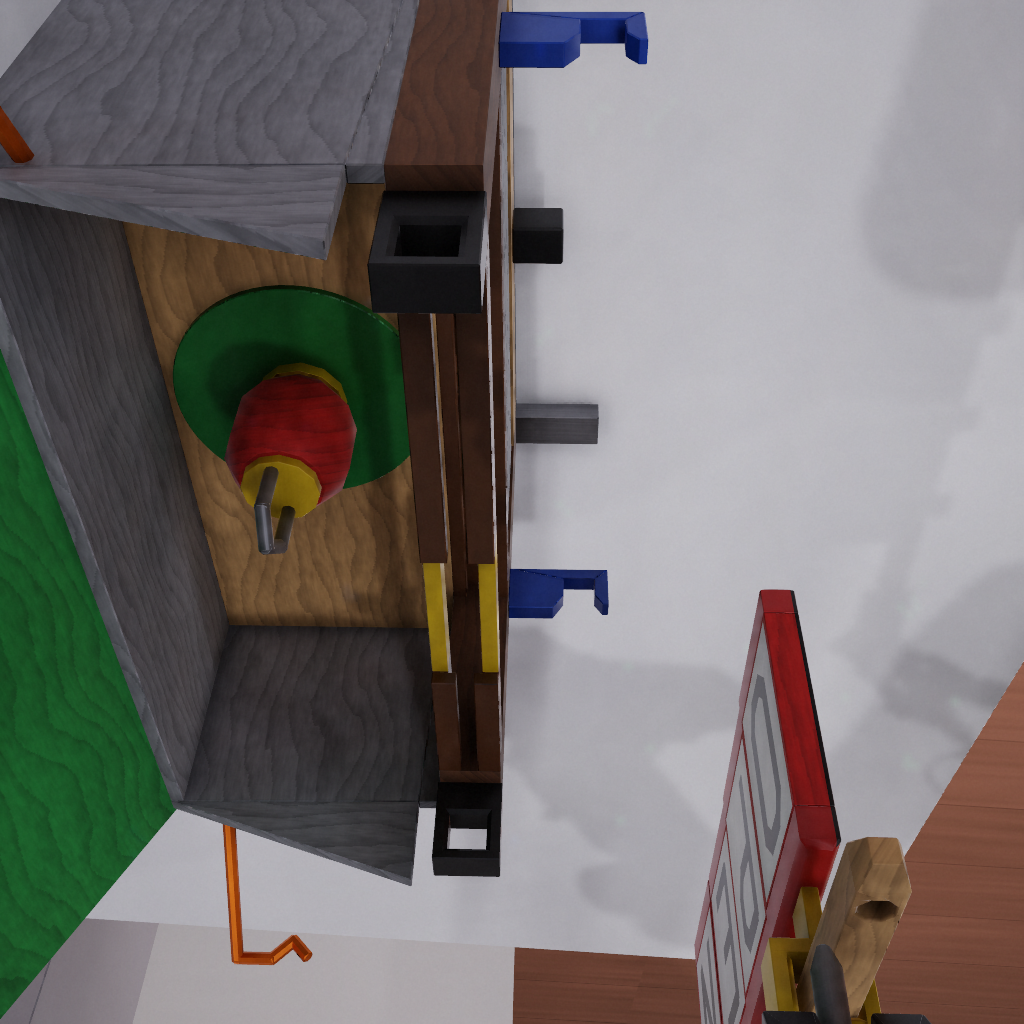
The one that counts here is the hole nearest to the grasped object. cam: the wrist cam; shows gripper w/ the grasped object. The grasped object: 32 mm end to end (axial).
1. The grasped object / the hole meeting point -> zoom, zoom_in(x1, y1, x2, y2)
zoom_in(720, 794, 950, 1024)
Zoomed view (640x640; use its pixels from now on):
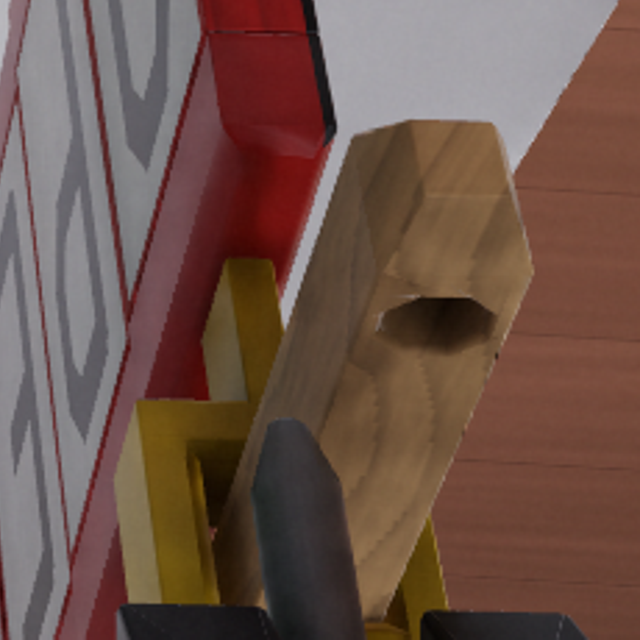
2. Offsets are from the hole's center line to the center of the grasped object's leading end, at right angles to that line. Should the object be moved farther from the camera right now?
No
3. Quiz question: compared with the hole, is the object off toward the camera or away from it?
Away from it
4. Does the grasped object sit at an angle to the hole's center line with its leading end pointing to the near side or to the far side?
near side
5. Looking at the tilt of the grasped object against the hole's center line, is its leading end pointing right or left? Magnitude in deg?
right, 1°
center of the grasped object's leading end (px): (285, 421)
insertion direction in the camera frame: [0.03, -0.69, 0.72]
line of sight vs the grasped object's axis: 68°
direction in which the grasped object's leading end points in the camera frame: [0.02, -0.74, 0.67]
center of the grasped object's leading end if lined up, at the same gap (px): (440, 351)
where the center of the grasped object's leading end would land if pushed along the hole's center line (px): (281, 396)
